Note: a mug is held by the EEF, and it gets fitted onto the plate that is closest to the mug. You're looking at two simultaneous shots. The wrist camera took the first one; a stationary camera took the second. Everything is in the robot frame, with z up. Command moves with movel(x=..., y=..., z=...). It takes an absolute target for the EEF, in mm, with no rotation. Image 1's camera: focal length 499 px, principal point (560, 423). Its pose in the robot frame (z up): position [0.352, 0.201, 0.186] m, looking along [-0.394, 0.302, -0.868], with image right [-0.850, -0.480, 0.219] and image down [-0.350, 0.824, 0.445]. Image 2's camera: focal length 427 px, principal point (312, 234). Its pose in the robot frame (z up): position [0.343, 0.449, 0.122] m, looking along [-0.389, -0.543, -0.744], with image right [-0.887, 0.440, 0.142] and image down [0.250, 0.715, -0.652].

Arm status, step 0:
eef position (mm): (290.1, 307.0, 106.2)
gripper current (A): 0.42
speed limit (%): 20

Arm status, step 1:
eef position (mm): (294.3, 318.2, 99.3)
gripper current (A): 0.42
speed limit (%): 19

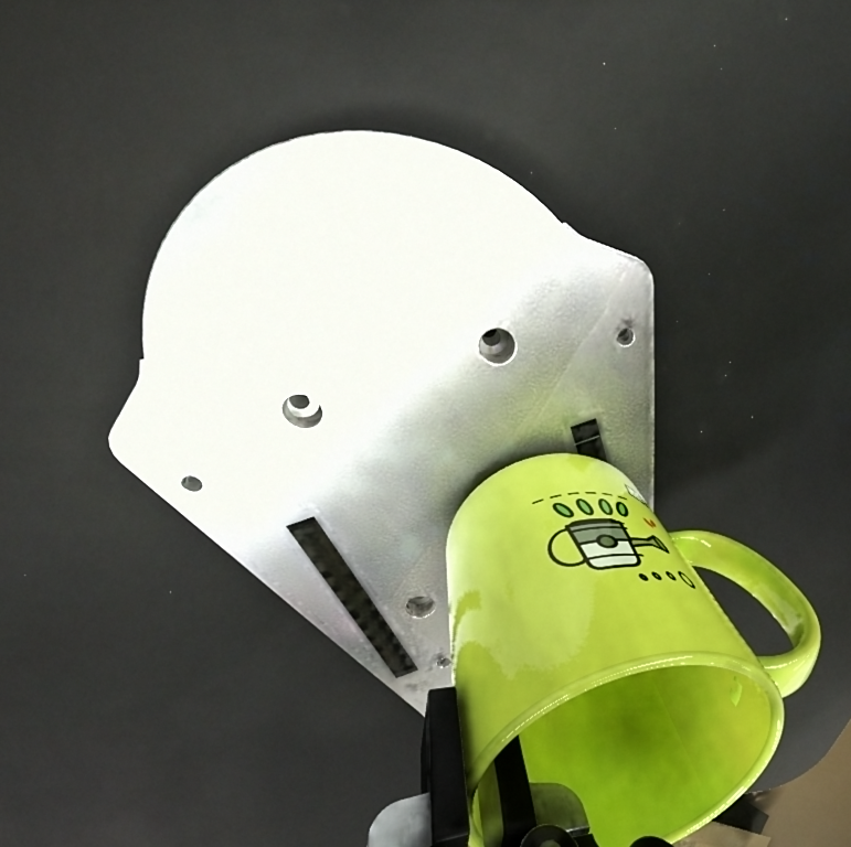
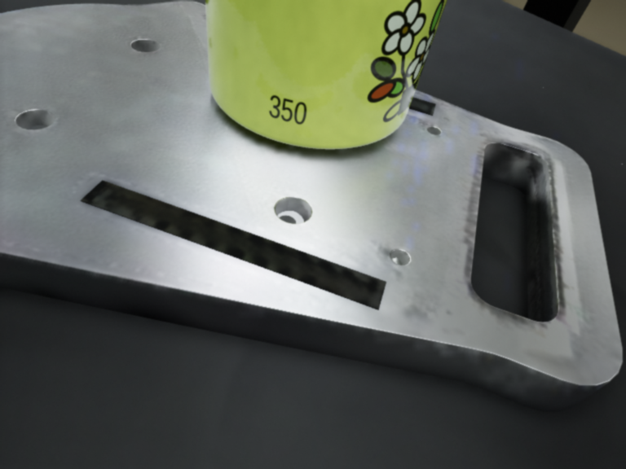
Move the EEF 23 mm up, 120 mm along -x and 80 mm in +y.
movel(x=174.3, y=398.2, z=122.3)
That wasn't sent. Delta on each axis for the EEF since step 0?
(4.2, 11.2, -6.9)
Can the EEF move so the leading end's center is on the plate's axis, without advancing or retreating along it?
movel(x=325.9, y=326.6, z=99.3)
